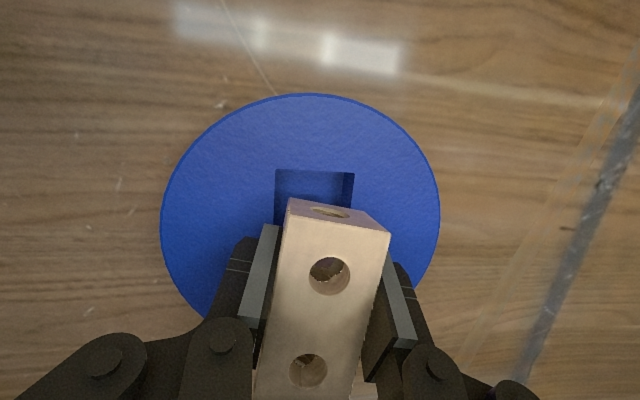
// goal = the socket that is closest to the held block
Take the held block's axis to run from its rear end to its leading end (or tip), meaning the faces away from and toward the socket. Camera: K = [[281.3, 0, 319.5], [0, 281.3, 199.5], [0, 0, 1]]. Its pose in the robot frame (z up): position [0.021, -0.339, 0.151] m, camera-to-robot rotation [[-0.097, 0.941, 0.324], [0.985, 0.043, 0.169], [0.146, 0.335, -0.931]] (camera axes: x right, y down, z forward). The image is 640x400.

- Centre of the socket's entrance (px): [310, 241]
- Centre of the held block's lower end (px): [311, 279]
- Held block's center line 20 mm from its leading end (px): [315, 306]
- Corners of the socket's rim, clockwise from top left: [275, 168], [355, 172], [338, 301], [270, 302]
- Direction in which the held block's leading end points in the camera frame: [-0.10, -0.17, 0.98]
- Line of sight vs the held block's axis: 26 degrees
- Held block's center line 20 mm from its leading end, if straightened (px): [318, 315]
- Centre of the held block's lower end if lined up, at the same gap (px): [314, 261]
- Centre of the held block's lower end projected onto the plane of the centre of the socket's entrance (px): [306, 257]
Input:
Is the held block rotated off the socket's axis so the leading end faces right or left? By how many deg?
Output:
1 degree right
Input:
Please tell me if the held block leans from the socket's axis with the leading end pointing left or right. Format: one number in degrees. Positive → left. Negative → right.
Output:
-1
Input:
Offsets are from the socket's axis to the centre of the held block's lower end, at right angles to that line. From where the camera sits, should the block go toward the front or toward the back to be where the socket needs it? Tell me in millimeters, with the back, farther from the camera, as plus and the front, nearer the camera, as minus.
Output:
-7.2 mm
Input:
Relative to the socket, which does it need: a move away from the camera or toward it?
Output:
toward
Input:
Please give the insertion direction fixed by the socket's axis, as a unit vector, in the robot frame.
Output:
[0.00, 0.00, -1.00]
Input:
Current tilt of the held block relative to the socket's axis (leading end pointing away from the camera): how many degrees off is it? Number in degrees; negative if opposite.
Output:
+10
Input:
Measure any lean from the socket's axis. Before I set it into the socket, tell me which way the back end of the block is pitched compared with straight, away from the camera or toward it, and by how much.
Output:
Toward the camera by 10°
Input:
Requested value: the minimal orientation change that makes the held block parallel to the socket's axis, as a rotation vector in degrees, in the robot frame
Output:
[-3, 10, 0]
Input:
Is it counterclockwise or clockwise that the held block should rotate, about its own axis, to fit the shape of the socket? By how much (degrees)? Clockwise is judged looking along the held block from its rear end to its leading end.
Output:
8 degrees counterclockwise
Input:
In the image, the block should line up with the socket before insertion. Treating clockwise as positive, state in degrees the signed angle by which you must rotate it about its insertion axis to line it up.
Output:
-8°
